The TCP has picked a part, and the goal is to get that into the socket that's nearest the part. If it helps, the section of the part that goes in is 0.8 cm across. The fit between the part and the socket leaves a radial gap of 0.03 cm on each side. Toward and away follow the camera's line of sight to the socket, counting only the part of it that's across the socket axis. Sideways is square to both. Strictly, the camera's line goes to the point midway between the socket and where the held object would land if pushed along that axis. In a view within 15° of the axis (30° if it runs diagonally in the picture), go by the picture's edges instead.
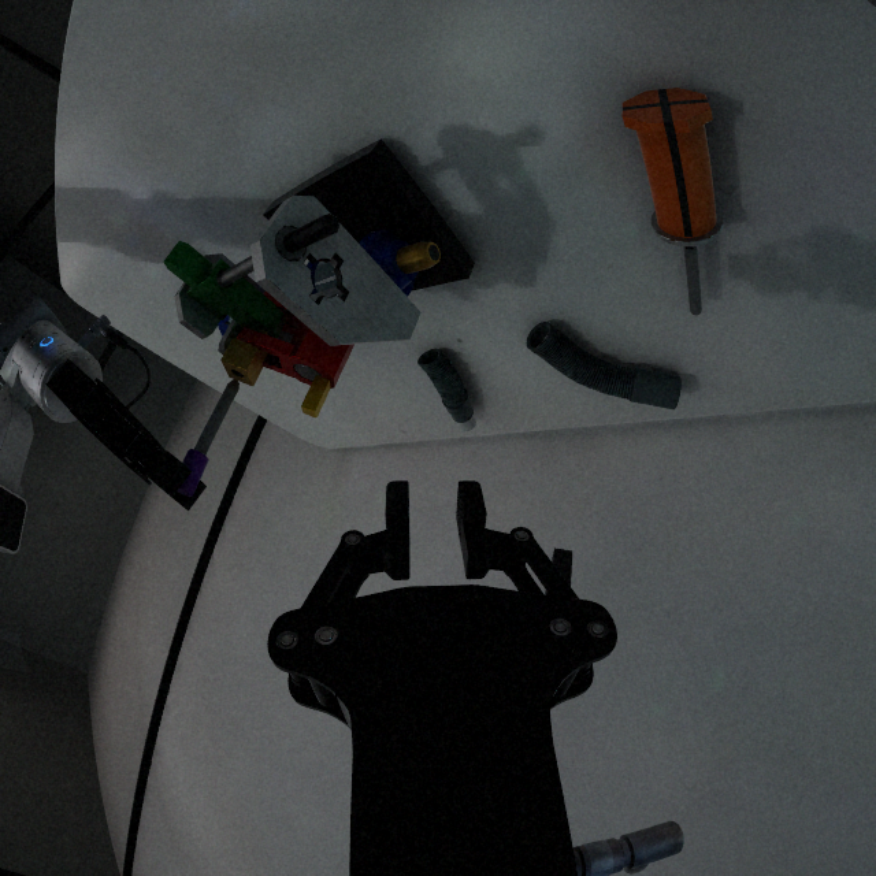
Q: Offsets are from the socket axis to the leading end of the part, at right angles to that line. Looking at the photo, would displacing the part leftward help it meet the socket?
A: Yes

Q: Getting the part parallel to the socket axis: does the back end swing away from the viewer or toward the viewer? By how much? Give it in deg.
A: away, 9°

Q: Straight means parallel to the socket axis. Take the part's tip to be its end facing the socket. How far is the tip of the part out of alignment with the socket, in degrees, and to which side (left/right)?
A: 2 degrees, right

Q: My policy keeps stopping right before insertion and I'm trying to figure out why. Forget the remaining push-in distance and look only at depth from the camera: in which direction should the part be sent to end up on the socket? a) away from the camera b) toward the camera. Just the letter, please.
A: b

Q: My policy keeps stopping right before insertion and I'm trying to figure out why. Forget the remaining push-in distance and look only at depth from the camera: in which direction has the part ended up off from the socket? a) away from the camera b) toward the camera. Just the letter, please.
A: a

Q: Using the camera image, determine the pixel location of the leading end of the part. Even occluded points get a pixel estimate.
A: (236, 381)

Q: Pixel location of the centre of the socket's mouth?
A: (237, 373)

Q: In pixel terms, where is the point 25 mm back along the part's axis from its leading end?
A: (218, 415)

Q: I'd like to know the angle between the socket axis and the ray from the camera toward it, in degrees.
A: 72°

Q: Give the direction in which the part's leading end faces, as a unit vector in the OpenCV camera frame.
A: [0.23, -0.85, 0.48]

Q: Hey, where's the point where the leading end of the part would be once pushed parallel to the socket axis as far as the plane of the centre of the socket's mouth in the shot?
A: (237, 379)

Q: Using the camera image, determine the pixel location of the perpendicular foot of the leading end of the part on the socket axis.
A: (235, 376)

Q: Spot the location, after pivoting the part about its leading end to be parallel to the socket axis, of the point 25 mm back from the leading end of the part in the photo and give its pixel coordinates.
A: (218, 417)
